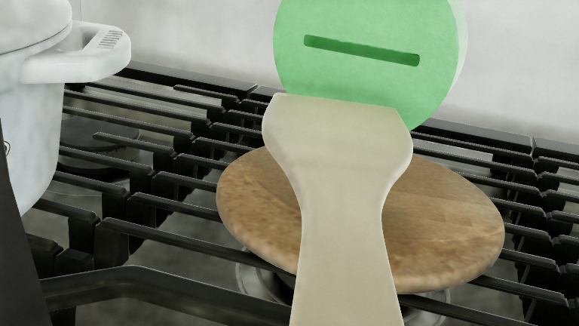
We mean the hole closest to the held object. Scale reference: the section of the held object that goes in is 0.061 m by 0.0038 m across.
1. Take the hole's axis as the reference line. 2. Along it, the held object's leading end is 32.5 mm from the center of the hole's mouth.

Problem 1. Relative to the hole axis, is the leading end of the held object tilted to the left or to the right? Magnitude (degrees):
left, 20 degrees
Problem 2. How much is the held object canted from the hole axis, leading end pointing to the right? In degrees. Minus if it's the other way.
-20
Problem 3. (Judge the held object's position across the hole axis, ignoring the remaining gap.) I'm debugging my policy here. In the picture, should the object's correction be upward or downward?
Upward
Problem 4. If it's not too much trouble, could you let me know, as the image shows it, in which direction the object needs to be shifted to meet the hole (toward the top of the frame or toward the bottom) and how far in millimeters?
Toward the top of the frame, 19.5 mm
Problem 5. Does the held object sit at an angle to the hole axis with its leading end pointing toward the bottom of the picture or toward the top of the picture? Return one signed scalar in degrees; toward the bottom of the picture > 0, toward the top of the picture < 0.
2
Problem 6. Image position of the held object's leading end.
(334,101)
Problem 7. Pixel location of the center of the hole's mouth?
(359,50)
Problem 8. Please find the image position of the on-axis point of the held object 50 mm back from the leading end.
(336,132)
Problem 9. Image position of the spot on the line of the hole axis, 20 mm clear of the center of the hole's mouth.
(347,57)
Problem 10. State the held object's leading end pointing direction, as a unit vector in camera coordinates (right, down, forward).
[0.06, -0.35, 0.94]
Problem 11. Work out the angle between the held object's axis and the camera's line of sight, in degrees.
14 degrees
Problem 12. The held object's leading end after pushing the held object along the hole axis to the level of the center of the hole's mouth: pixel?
(355,86)
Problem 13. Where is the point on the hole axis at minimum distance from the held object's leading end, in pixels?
(339,62)
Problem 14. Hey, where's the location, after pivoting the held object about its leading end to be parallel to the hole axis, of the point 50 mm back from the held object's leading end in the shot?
(294,132)
